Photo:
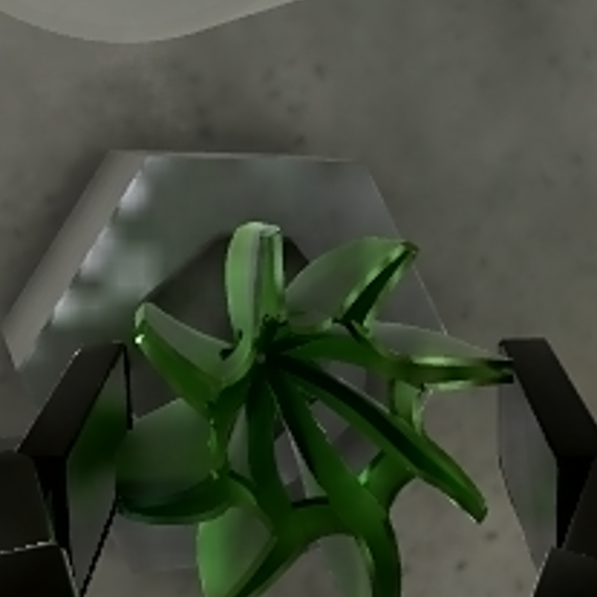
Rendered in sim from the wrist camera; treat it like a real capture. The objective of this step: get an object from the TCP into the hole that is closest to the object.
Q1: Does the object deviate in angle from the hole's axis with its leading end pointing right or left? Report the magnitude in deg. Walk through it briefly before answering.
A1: Leading end at [261, 357]
50 mm back along its center line: [325, 435]
If it were straight, that would be at [382, 444]
The difference has a component of 55.5 px left
At about 6.5 px/mm, that's 55.5 / 6.5 = 8.5 mm
Its back end leans asin(8.5 / 50) = 10° that way, so its leading end points right
So: 10 degrees right

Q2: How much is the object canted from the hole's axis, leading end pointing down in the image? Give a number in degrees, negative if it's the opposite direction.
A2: 2

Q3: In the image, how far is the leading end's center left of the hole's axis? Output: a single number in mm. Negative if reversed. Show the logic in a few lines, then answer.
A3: Leading end at [261, 357], hole at [254, 359]
Gap along the axis ≈ 3.1 mm
Pushed straight in, it lands at [255, 354]
Its miss has a component of 1.3 px right
Scale that way ≈ 4.81 px/mm
Offset = 1.3 / 4.81 = 0.3 mm
So: -0.3

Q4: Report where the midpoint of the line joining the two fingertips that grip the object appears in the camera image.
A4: [312, 384]

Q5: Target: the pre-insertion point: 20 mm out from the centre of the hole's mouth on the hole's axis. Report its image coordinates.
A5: [292, 387]
